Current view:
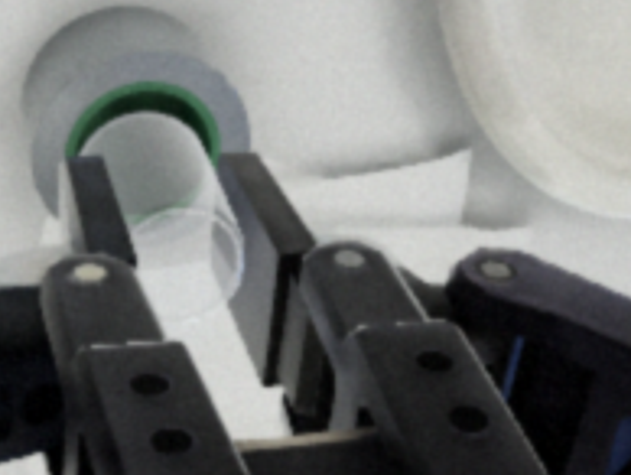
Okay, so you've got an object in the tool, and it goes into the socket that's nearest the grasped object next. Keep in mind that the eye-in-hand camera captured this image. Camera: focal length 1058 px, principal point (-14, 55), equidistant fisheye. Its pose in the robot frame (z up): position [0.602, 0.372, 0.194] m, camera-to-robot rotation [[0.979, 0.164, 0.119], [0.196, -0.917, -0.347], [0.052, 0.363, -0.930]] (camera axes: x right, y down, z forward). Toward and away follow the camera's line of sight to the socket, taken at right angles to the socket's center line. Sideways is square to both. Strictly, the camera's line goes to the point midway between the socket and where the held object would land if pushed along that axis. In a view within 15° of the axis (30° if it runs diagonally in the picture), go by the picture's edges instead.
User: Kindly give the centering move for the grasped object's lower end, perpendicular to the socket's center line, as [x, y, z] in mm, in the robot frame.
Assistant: [1.6, 0.8, 0.0]

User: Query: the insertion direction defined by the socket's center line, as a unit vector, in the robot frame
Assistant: [0.00, 0.00, -1.00]

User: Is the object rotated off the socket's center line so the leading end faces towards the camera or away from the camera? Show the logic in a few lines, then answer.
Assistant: Leading end at (141, 176)
30 mm back along its center line: (174, 254)
If it were straight, that would be at (177, 267)
The difference has a component of 13.2 px towards the camera
At about 5.37 px/mm, that's 13.2 / 5.37 = 2.5 mm
Its tail end leans asin(2.5 / 30) = 5° that way, so its leading end points away from the camera
Final answer: away

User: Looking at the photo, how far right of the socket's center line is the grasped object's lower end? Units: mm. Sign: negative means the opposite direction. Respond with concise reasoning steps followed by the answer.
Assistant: Leading end at (141, 176), socket at (143, 154)
Gap along the axis ≈ 7.3 mm
Pushed straight in, it lands at (134, 157)
Its miss has a component of 9.6 px left
Scale that way ≈ 5.47 px/mm
Offset = 9.6 / 5.47 = 1.8 mm
Final answer: -1.8

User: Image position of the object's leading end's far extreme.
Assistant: (163, 231)

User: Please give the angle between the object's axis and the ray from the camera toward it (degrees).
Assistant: 25

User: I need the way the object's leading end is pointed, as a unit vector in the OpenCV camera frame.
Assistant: [-0.03, -0.29, 0.96]

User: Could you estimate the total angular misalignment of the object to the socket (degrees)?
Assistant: 5
